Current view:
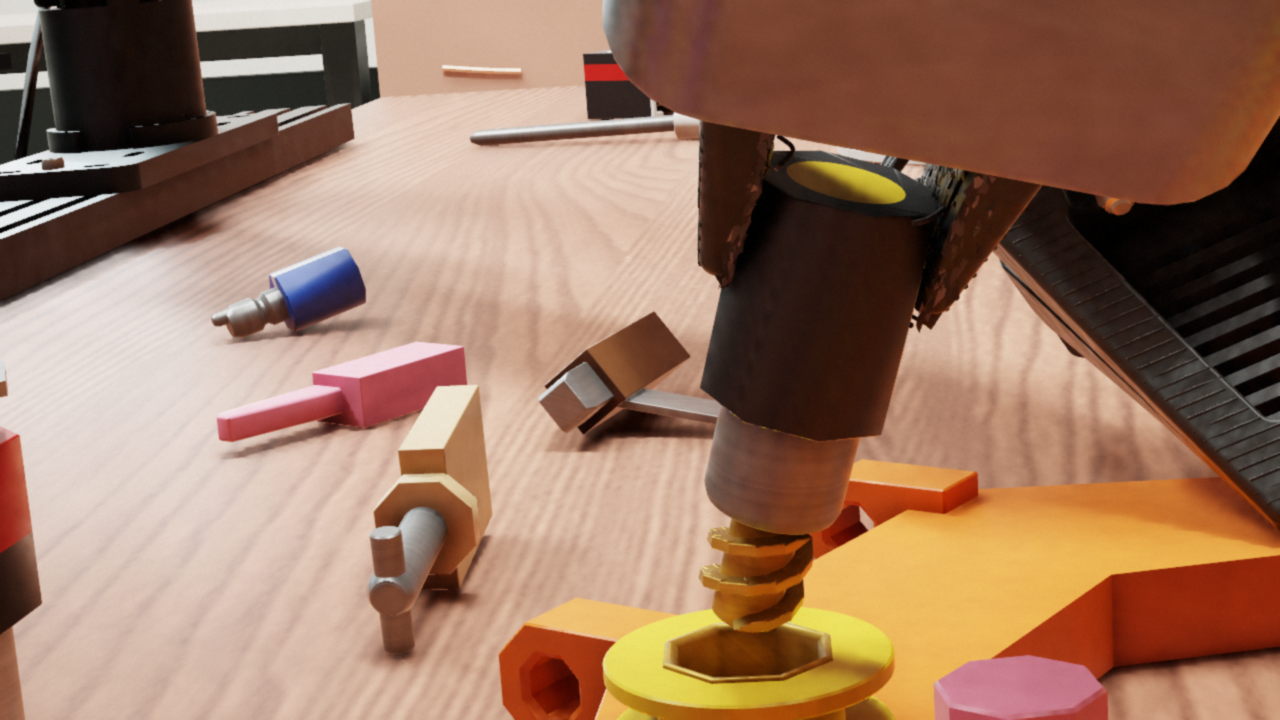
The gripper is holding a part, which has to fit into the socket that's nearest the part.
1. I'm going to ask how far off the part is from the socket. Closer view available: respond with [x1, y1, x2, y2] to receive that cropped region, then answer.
[460, 200, 980, 720]
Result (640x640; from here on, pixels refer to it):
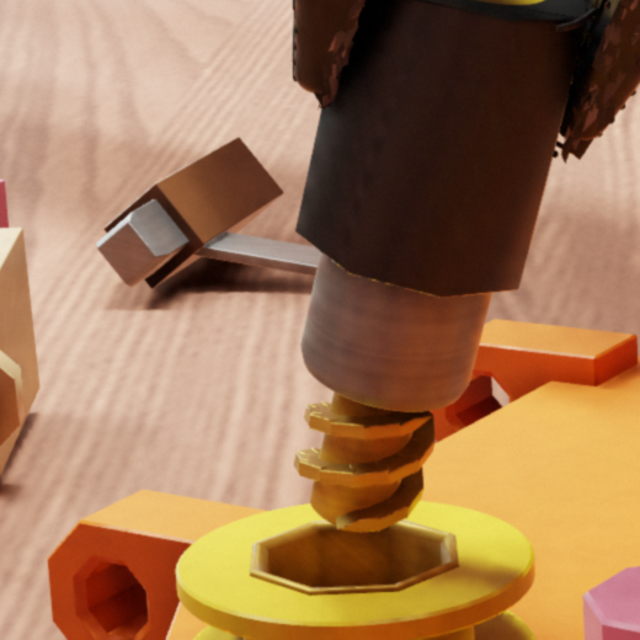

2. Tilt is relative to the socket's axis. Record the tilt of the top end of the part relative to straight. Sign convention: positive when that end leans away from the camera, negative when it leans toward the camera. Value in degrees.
-10.1°

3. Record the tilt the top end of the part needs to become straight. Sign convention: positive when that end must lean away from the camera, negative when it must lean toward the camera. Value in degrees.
10.1°

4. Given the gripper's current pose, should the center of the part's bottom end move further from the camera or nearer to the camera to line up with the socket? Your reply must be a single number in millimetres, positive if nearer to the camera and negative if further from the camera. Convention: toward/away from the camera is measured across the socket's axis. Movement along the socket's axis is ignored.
0.1

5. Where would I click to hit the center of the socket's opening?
[354, 552]

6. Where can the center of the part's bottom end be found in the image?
[350, 510]

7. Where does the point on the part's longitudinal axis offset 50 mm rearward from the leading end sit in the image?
[466, 15]

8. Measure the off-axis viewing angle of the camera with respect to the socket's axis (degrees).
70.1°

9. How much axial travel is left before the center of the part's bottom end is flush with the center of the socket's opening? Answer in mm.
4.2 mm

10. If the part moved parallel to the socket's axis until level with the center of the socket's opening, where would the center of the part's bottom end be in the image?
[353, 552]
